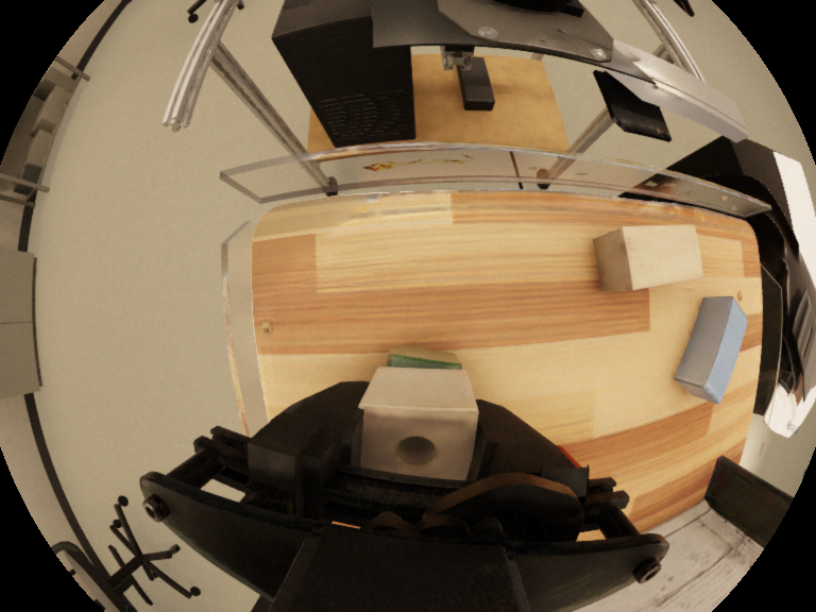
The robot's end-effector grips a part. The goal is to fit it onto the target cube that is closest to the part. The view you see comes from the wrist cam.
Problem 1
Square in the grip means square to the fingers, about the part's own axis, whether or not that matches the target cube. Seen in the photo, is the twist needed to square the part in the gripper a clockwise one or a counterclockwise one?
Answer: It's a clockwise twist.
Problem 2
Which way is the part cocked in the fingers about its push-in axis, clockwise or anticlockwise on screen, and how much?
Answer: anticlockwise, 5.8°
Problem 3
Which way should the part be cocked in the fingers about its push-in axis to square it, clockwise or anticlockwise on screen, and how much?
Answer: clockwise, 5.8°
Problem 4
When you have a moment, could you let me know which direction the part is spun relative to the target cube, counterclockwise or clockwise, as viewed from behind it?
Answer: Counterclockwise
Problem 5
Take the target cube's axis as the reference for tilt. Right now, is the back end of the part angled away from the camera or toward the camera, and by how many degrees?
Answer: Away from the camera, 9.2 degrees
